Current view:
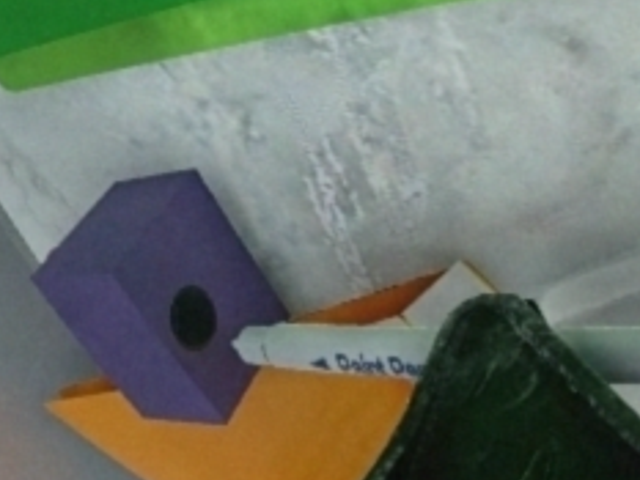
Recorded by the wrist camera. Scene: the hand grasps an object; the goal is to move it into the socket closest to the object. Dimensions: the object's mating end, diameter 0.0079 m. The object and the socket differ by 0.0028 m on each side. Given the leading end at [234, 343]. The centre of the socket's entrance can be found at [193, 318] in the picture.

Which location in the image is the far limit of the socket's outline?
[213, 318]
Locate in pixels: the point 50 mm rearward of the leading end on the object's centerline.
[419, 354]
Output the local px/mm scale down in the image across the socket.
4.2
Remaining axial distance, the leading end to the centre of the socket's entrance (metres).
0.0188 m
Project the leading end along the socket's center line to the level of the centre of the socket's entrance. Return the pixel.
[175, 343]
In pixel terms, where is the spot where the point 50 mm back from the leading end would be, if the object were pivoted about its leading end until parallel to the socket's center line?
[434, 338]
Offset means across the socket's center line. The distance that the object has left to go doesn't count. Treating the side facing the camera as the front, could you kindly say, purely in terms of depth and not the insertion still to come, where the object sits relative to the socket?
In front of it
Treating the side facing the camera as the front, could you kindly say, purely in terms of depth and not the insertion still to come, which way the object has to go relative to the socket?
Toward the back
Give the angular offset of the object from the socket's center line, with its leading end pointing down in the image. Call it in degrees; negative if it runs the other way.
-3
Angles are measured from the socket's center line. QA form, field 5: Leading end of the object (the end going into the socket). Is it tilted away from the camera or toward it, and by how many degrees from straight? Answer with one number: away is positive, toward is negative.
6°
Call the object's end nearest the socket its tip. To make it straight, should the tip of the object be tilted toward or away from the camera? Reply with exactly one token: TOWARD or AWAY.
TOWARD
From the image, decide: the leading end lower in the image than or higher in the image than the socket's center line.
Lower
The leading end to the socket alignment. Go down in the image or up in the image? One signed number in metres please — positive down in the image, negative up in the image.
-0.0058
